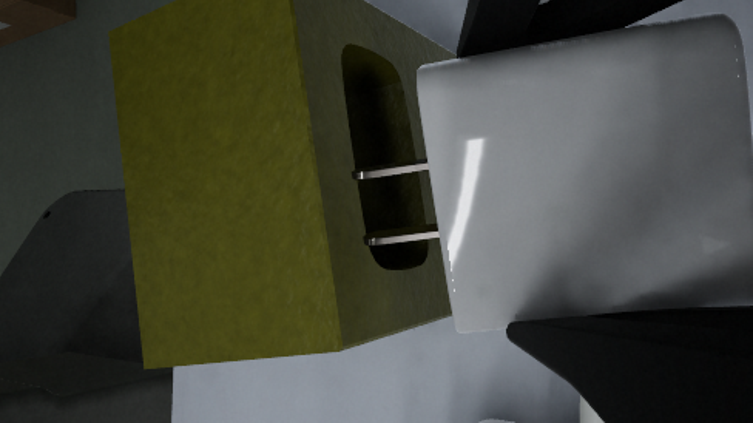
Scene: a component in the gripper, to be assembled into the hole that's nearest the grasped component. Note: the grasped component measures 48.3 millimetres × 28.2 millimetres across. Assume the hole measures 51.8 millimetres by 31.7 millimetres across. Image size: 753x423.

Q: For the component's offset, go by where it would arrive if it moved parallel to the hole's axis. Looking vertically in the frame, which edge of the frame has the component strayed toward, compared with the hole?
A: The bottom edge

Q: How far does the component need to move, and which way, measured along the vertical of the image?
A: 8.7 mm toward the top

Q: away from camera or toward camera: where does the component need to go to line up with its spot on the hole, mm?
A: away from camera, 27.3 mm

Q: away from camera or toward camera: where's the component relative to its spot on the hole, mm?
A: toward camera, 27.3 mm

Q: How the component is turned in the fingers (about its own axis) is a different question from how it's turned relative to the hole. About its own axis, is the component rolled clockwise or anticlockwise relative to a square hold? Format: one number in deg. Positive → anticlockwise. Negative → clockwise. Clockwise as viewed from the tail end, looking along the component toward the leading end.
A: 21

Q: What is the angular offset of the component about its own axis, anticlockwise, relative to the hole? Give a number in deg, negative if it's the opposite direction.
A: 16

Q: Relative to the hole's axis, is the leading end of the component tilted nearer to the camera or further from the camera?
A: Nearer

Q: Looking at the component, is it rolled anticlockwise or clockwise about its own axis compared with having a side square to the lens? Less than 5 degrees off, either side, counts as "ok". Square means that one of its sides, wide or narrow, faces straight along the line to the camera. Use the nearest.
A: Anticlockwise

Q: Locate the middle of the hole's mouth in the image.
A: [387, 157]

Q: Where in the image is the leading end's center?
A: [358, 207]

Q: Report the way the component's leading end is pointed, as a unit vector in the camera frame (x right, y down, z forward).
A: [-0.96, 0.13, 0.23]

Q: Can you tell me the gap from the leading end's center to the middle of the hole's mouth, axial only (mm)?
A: 4.8

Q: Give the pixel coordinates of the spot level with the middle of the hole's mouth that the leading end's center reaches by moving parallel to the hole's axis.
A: [337, 212]
